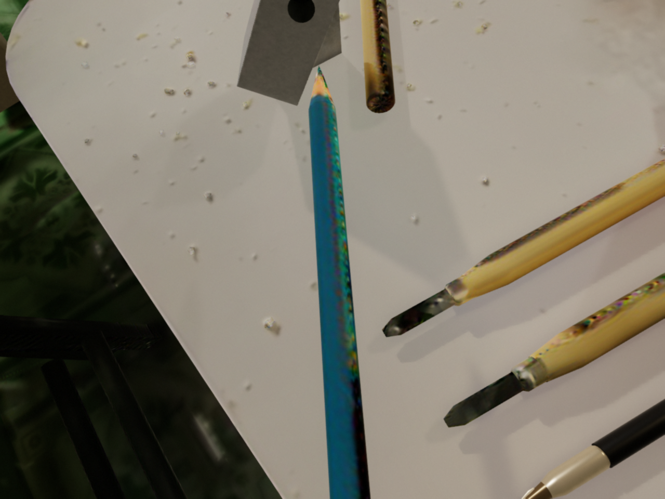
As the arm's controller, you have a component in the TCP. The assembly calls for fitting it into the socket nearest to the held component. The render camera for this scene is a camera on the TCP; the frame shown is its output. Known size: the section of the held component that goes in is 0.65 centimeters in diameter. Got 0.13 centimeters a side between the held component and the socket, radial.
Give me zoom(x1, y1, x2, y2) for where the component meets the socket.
zoom(210, 0, 380, 170)
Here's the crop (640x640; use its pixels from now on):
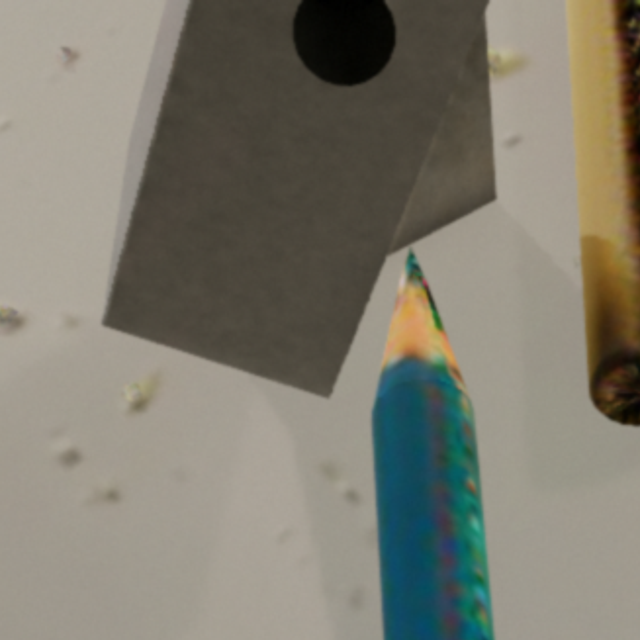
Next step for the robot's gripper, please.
Swing the component's rear end 12° closer to the camera, pivoting on its leading end. Shift the component 5 mm left and 2 mm closer to the camera. Then guide it straight in.
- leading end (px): (410, 248)
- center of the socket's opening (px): (344, 33)
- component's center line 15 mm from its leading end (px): (421, 394)
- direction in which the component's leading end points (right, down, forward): [-0.07, -0.90, 0.43]
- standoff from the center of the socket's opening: 31 mm
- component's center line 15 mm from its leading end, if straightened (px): (415, 360)
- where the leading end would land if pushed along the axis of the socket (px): (401, 59)
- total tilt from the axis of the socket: 12°
